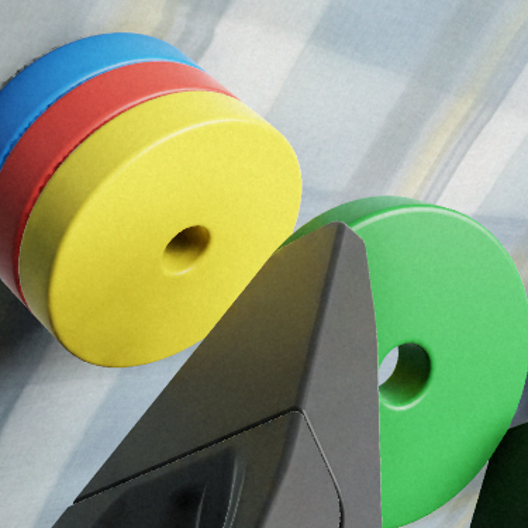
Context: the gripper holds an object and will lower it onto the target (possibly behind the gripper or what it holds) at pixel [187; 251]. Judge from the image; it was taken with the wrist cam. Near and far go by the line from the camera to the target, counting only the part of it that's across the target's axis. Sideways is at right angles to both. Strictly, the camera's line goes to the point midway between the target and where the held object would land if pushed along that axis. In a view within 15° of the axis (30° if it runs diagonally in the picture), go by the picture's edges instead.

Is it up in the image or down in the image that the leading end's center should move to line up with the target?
Down
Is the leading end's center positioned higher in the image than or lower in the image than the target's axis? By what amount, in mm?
Higher, 6.3 mm
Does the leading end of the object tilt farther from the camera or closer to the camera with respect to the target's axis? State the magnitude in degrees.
Farther, 28°
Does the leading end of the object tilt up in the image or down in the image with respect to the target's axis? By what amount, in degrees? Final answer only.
Down, 9°
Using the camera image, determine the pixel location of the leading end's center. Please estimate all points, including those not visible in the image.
(371, 358)
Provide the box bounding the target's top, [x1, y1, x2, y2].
[49, 118, 303, 370]
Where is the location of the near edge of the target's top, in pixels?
(106, 181)
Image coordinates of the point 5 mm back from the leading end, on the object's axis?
(392, 368)
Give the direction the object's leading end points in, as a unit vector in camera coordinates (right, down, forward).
[-0.61, -0.26, 0.75]
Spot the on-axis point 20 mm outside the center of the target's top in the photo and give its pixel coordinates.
(276, 335)
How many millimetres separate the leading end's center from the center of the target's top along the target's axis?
32.8 mm
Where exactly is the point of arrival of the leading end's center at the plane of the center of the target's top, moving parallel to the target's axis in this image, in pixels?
(217, 218)
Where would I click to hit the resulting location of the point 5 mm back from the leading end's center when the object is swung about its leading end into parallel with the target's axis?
(397, 381)
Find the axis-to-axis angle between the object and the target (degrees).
29°
